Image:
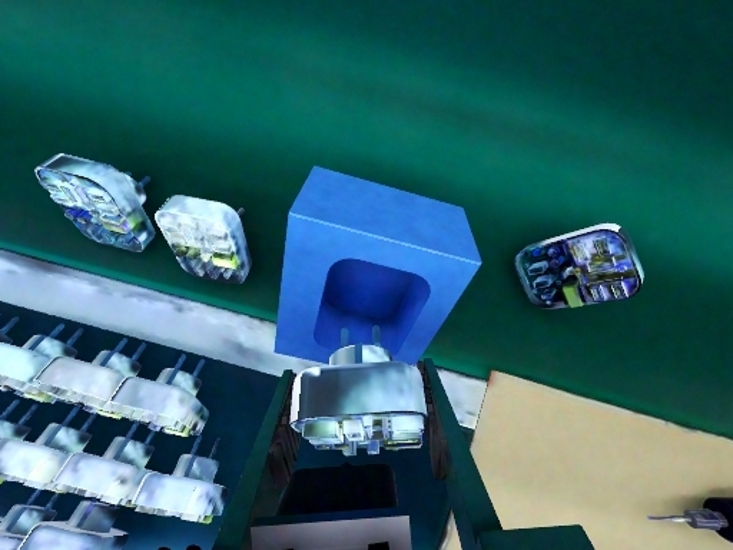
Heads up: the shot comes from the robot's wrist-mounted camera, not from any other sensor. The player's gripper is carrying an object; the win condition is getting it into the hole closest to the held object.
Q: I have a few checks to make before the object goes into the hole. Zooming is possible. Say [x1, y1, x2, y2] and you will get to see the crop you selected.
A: [230, 90, 590, 450]
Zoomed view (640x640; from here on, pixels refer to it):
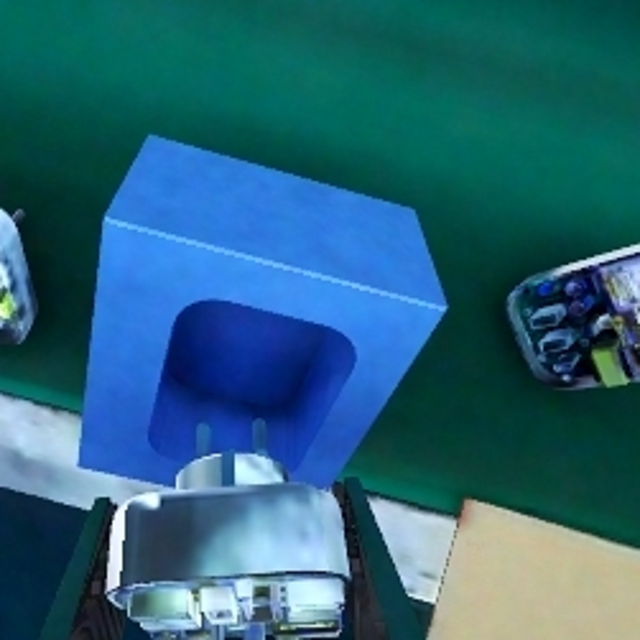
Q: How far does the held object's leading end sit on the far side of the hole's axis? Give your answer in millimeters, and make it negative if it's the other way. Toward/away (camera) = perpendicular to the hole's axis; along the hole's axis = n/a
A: 5.4
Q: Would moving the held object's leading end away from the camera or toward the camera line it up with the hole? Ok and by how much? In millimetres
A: toward, 5.4 mm
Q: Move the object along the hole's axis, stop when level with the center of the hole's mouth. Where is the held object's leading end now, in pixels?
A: (231, 412)
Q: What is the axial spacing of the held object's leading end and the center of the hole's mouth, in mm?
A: 4.3 mm
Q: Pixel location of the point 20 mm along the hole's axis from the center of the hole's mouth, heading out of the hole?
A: (237, 450)
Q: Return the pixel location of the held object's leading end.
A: (230, 421)
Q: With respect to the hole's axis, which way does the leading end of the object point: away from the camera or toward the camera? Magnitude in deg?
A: toward, 12.1 deg
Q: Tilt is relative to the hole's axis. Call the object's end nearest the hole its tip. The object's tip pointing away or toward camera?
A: toward
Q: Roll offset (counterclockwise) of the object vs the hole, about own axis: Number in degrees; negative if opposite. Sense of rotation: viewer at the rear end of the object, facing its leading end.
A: 18.9
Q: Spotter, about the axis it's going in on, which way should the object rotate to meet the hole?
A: Clockwise
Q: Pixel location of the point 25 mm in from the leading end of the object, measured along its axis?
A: (233, 493)
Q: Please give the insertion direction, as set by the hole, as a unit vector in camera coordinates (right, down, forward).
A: [0.08, -0.64, 0.76]
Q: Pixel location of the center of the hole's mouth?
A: (242, 403)
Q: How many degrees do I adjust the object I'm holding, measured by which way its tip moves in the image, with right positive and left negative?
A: 7.9°
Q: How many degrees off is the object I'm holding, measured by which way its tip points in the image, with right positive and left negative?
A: -7.9°
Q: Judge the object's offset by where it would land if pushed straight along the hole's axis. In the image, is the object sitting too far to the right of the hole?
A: No
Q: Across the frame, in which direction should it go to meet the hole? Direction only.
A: right
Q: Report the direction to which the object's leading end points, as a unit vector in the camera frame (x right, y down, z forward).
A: [-0.05, -0.80, 0.60]
